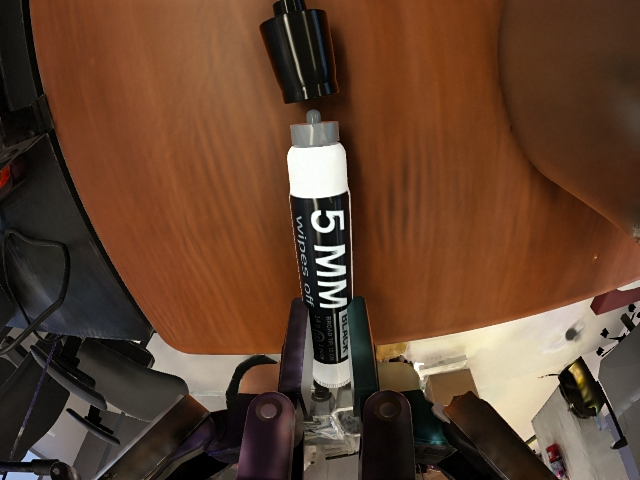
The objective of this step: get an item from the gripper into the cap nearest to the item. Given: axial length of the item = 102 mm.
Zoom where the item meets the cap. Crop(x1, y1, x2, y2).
crop(210, 40, 460, 290)
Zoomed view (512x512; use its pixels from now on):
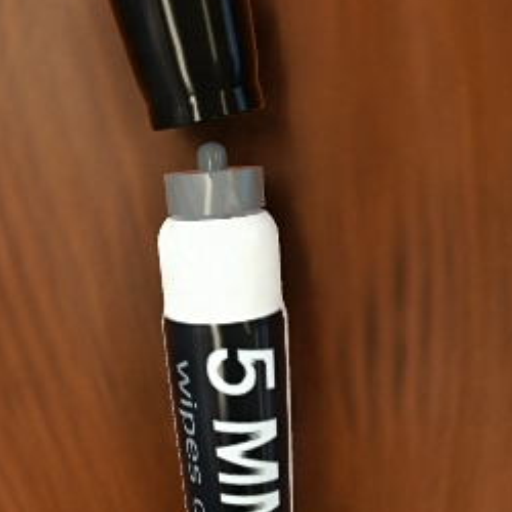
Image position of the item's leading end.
(210, 141)
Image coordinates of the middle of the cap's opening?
(208, 118)
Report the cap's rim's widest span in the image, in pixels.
103 px
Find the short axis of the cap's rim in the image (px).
5 px
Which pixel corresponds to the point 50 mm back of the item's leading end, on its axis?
(237, 471)
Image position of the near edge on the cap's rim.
(208, 121)
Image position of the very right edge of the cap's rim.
(259, 107)
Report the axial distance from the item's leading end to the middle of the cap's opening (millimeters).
3 mm
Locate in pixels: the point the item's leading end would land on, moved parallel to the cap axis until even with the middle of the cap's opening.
(205, 119)
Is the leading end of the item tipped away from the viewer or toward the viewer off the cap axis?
away
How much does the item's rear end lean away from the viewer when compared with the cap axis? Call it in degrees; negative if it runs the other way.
-5.1
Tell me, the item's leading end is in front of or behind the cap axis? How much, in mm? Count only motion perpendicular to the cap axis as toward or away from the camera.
Can't tell exactly from this view: somewhere between 8 mm in front and 15 mm behind. A closer look or another angle would help.
